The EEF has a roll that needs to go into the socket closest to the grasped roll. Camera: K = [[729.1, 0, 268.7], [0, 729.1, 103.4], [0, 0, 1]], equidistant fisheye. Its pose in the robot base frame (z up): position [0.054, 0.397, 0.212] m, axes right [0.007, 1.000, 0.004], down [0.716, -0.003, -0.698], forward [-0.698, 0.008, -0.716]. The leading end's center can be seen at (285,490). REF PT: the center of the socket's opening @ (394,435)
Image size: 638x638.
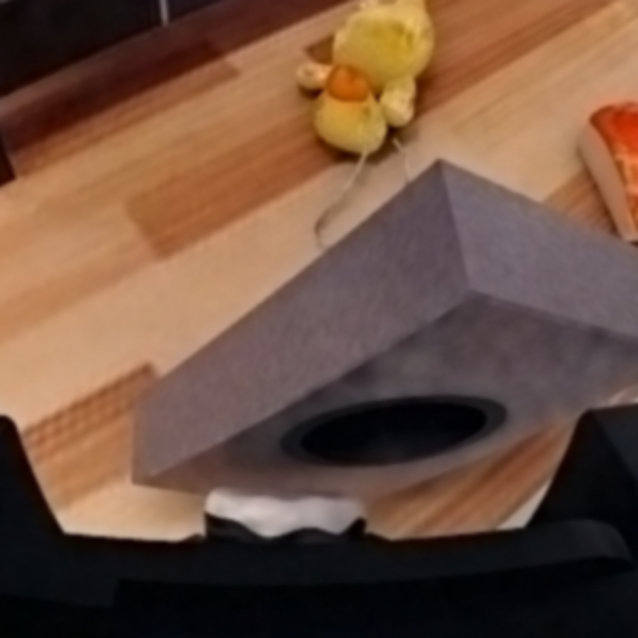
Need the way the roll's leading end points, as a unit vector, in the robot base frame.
[-0.96, 0.05, 0.27]
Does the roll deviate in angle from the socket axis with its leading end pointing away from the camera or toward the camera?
Toward
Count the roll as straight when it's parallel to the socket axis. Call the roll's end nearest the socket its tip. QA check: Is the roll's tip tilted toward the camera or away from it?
The tip is tilted 15° toward the camera.
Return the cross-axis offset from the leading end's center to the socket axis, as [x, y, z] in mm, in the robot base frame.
[-0.8, 22.0, 13.6]
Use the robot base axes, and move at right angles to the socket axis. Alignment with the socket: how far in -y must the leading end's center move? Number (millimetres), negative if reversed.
-22.0
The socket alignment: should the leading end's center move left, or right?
Right
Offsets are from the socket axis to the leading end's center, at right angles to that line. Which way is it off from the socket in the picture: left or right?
Left
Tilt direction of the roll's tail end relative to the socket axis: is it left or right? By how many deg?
Left, 7°
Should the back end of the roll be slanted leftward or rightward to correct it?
It should be slanted rightward.
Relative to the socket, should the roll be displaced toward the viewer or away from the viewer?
Toward the viewer
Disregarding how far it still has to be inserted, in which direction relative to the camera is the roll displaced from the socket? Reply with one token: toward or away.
away
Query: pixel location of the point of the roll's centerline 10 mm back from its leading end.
(283,535)
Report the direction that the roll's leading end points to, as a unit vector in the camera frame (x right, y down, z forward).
[0.04, -0.88, 0.47]
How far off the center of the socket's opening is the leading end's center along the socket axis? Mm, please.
6.6 mm
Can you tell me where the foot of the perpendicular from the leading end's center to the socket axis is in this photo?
(398,466)
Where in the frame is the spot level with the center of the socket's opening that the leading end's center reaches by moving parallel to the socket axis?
(283,461)
